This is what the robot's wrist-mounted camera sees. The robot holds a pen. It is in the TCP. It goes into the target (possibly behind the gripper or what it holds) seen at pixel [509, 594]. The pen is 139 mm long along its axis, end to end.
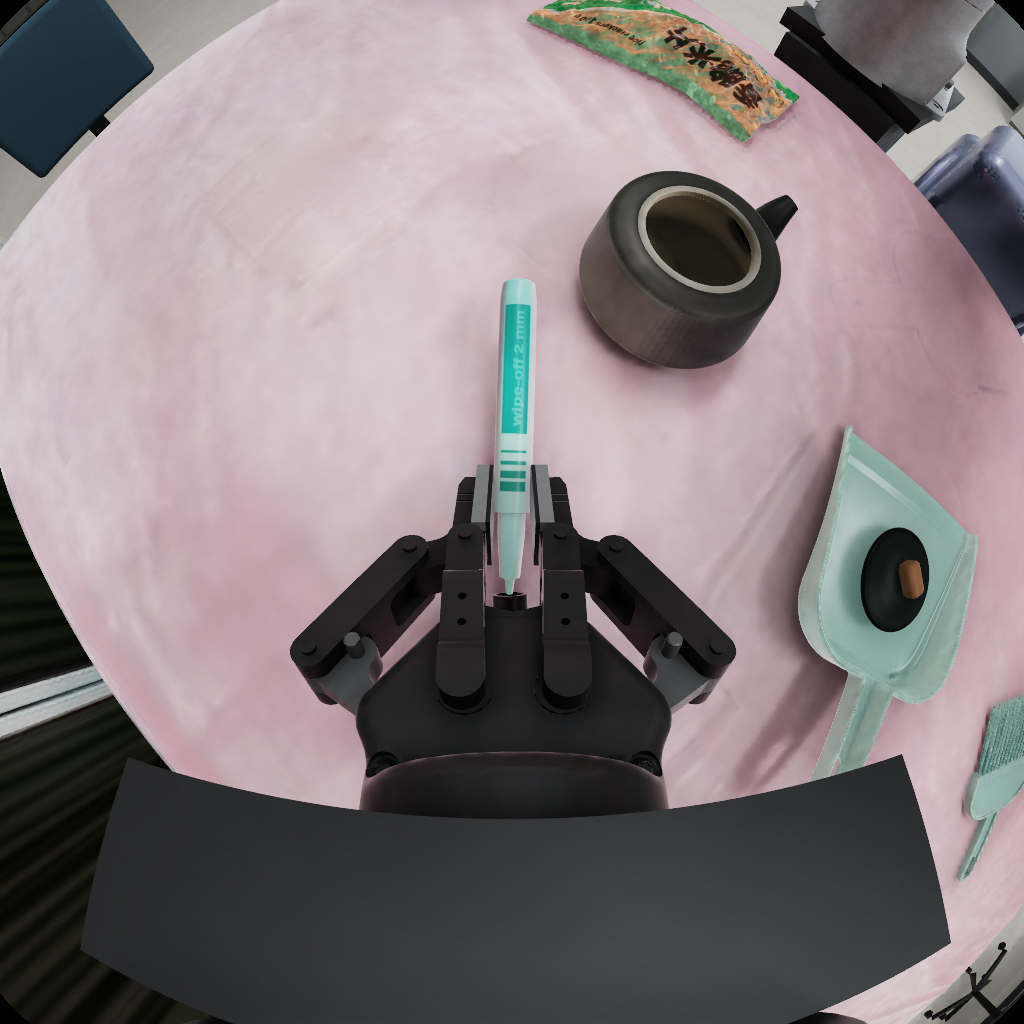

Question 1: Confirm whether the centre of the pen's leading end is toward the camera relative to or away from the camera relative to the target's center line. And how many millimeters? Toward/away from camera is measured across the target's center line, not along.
Can't tell exactly from this view: somewhere between 18 mm toward and 3 mm toward. I'd look again from closer, or from another side.

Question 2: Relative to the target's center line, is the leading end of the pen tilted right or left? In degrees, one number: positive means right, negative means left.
-4

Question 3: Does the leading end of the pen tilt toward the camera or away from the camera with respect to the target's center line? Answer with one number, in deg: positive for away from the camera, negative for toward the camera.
+8

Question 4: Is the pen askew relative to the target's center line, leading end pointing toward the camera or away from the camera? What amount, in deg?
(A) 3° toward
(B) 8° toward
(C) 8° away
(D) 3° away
C
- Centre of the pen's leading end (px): [509, 594]
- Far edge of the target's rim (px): [509, 592]
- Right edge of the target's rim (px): [522, 593]
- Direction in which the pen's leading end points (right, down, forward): [-0.03, 0.99, 0.10]

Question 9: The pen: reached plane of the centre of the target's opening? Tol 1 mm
Yes
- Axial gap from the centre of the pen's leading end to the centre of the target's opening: 1 mm
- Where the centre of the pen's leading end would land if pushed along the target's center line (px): [509, 596]
